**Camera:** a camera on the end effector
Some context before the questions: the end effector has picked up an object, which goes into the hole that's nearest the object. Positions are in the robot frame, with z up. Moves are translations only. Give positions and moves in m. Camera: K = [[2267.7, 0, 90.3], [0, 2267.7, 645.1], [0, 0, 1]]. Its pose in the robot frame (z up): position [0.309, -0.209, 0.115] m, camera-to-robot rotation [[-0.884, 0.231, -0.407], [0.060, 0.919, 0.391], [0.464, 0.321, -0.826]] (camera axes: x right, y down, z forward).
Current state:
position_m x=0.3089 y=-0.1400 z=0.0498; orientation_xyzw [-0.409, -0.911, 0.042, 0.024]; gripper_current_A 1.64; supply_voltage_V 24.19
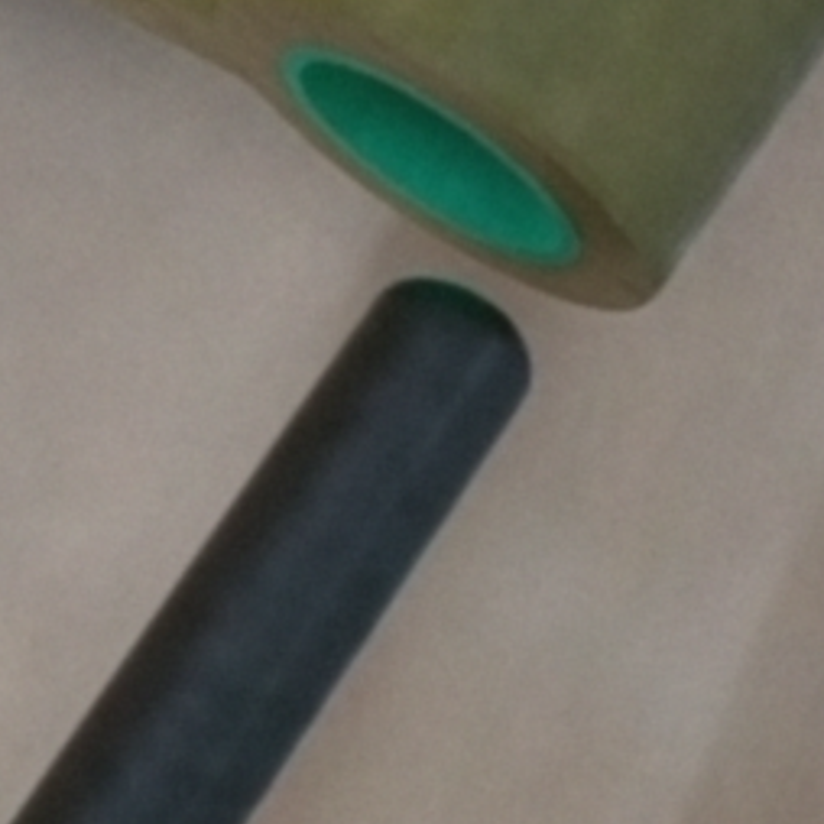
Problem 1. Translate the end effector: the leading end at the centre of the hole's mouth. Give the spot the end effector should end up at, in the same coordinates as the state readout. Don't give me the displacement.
x=0.3101 y=-0.1455 z=0.0481
